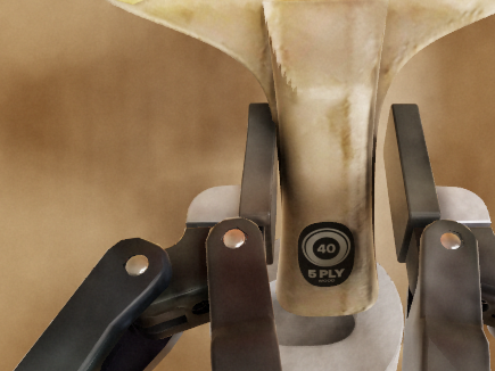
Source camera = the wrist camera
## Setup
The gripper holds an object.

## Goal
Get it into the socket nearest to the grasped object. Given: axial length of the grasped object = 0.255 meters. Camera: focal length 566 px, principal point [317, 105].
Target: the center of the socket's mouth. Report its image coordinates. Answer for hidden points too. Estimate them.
[306, 310]
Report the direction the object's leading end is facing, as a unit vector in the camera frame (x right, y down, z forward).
[-0.01, 0.83, 0.55]
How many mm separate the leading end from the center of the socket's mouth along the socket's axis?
14 mm
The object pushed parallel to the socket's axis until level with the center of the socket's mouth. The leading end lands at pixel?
[326, 312]
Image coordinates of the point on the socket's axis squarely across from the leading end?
[306, 285]
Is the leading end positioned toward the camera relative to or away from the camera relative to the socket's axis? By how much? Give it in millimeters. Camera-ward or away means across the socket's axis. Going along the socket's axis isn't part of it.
1 mm toward
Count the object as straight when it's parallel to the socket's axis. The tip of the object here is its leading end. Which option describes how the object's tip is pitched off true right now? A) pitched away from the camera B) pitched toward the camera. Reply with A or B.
B
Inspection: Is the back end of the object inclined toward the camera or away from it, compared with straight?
The back end is inclined 4.9° away from the camera.
